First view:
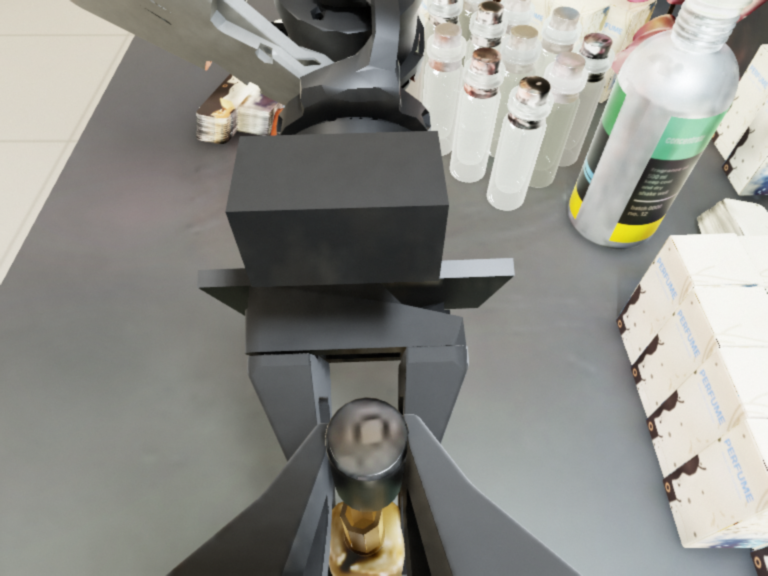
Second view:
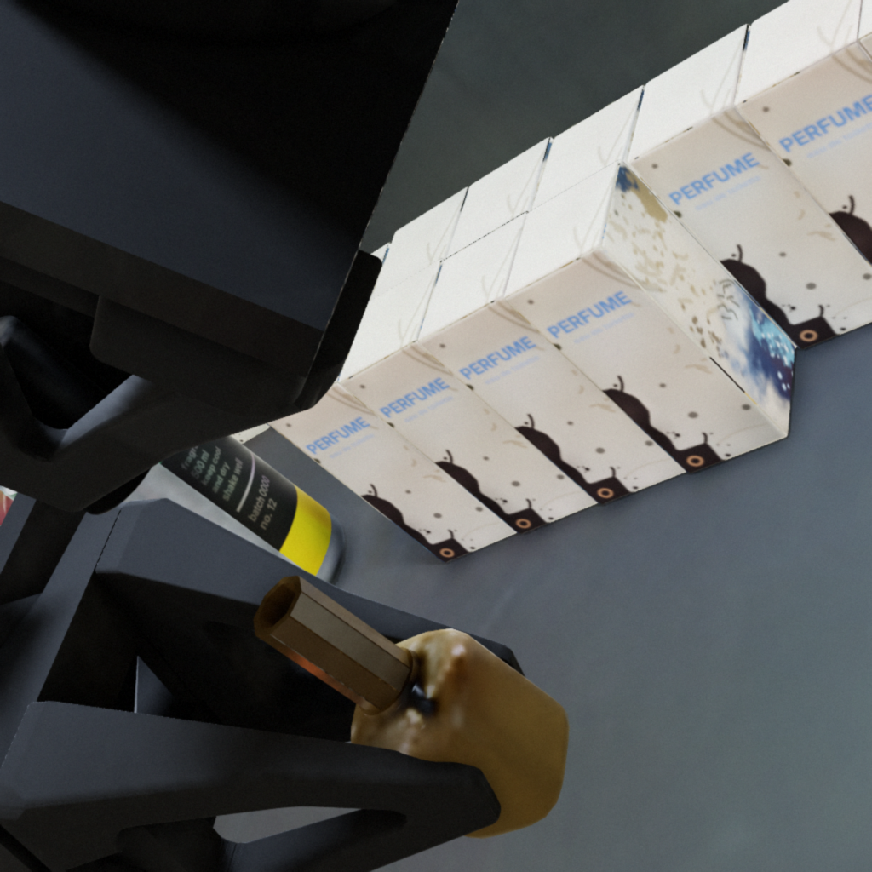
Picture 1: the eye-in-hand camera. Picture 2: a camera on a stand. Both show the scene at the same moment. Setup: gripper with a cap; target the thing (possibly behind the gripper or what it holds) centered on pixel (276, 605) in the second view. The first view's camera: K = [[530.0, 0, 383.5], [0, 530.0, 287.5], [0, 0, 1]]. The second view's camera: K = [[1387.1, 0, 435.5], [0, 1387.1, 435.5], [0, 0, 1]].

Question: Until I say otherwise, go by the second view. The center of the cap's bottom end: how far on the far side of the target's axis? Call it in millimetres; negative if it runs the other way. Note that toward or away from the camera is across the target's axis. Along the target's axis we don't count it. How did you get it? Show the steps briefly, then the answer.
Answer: The second view: leading end at (125, 476), target at (276, 605)
The first view: leading end at (368, 476), target at (360, 511)
Let g be the gap along the axis, d the offset away from the second view's camera, and s the offset downward in the second view
s ≈ -2.7 mm
In the second view it looks 30.5 mm out along the axis: 0.9 g + 0.43 d = 30.5
In the first view it looks 2.8 mm across the axis (right is positive): 0.69 d - 0.72 s = 2.8
Solving: g = 33.3 mm, d = 1.2 mm
Answer: +1.2

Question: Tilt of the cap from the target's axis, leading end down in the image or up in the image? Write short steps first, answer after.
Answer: Leading end at (125, 476)
10 mm back along its center line: (76, 436)
If it were straight, that would be at (73, 438)
The difference has a component of 3.3 px up in the image
At about 6.72 px/mm, that's 3.3 / 6.72 = 0.5 mm
Its rear end leans asin(0.5 / 10) = 3° that way, so its leading end points down in the image
Answer: Down

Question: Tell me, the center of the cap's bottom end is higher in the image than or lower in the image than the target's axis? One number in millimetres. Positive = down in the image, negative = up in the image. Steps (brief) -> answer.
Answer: Leading end at (125, 476), target at (276, 605)
Gap along the axis ≈ 33.3 mm
Pushed straight on, it lands at (283, 590)
Its miss has a component of 16.4 px up in the image
Scale that way ≈ 6.17 px/mm
Offset = 16.4 / 6.17 = 2.7 mm
Answer: -2.7
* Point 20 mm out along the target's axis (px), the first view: (358, 491)
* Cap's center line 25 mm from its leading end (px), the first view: (367, 443)
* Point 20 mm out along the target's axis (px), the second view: (183, 538)
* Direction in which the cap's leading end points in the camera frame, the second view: [0.64, 0.61, 0.47]
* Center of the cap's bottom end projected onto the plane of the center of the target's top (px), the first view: (371, 513)
